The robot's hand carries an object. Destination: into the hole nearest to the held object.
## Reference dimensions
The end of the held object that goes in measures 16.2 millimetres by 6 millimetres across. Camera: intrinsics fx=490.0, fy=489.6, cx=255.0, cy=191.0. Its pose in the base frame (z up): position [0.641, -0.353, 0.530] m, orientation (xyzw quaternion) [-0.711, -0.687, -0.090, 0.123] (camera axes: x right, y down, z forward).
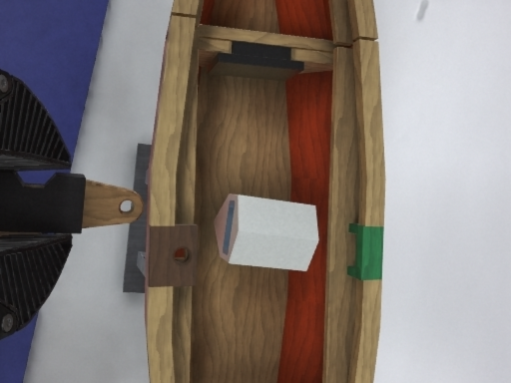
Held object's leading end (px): (142, 206)
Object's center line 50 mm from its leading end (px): (8, 199)
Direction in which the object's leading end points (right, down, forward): [0.91, 0.06, 0.40]
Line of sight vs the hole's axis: 76°
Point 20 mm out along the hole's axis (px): (180, 221)
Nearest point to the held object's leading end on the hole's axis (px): (143, 216)
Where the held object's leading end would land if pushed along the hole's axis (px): (223, 217)

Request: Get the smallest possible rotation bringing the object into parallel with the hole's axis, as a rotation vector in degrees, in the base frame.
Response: [7, -1, -5]

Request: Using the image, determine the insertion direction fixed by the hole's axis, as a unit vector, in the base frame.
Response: [0.16, 0.99, 0.00]

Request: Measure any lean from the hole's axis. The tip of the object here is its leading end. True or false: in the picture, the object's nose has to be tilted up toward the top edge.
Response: False

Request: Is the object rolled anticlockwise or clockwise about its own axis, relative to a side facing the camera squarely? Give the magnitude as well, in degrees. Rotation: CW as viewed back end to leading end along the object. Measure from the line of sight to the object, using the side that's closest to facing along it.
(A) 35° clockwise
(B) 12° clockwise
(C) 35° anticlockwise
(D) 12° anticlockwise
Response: B

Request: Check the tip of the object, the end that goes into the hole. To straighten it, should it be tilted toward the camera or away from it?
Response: Toward the camera

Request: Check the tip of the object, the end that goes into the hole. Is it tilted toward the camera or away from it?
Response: Away from it

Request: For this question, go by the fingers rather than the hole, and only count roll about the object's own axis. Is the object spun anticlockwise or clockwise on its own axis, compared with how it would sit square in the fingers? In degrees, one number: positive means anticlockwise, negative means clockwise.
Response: -12

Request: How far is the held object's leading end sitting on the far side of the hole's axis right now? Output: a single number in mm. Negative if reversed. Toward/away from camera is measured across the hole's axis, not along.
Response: 11.4

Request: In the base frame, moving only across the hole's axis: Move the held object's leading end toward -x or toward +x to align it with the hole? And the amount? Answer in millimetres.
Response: +x, 4.2 mm
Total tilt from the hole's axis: 8°
